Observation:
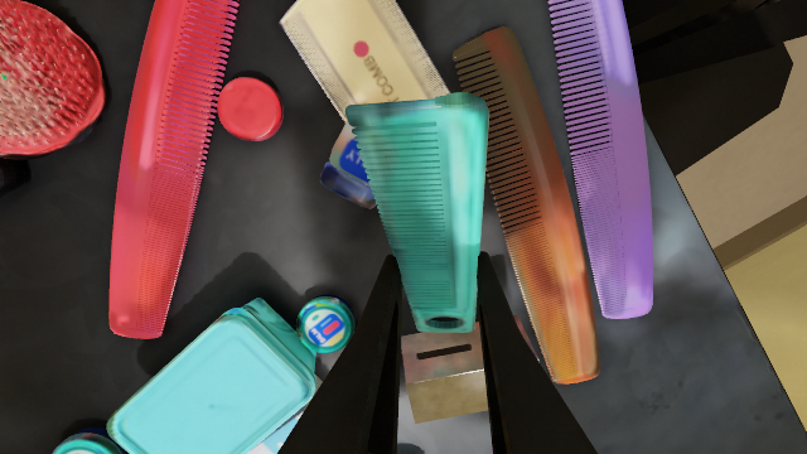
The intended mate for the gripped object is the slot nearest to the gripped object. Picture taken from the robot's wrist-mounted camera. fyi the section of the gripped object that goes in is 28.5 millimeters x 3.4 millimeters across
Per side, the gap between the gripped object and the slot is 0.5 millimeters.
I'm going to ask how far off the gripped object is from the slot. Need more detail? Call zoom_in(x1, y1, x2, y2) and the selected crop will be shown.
zoom_in(280, 90, 620, 430)
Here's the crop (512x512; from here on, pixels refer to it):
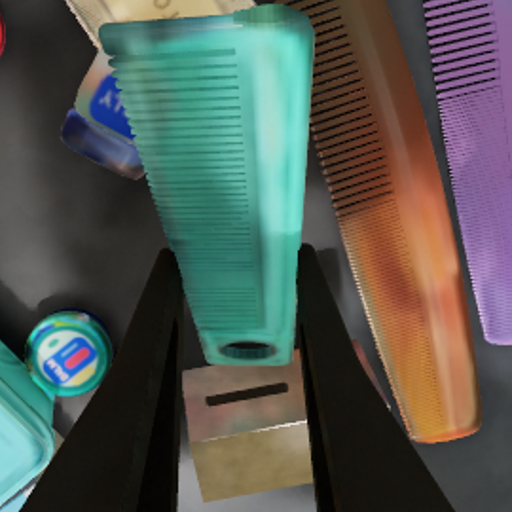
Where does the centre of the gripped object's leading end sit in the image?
x=249, y=360
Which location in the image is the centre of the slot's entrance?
x=246, y=394
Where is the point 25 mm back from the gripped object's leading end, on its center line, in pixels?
x=246, y=335
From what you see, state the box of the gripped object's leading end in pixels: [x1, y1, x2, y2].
[208, 355, 291, 365]
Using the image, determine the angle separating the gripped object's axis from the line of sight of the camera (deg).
17 degrees
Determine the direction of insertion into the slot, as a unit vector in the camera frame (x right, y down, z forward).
[0.15, 0.84, 0.53]
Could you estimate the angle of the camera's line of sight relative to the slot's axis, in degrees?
40 degrees
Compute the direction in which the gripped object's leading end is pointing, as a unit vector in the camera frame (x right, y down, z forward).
[0.14, 0.52, 0.84]
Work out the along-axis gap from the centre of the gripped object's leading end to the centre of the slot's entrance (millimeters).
16.3 mm
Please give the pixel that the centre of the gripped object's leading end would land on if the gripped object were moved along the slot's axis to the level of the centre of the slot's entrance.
x=254, y=393
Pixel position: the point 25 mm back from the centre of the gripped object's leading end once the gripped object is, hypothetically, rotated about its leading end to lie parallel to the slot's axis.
x=242, y=304
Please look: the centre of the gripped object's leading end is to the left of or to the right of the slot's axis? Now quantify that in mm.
Right, 2.7 mm
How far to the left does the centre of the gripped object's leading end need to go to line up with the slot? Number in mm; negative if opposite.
2.7
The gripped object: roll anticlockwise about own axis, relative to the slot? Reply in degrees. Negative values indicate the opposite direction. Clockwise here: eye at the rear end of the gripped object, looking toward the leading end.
-12
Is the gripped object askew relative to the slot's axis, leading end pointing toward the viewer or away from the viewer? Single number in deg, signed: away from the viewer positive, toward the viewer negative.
26
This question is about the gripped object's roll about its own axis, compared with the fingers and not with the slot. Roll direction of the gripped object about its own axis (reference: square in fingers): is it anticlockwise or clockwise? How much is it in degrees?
Clockwise, 1 degree
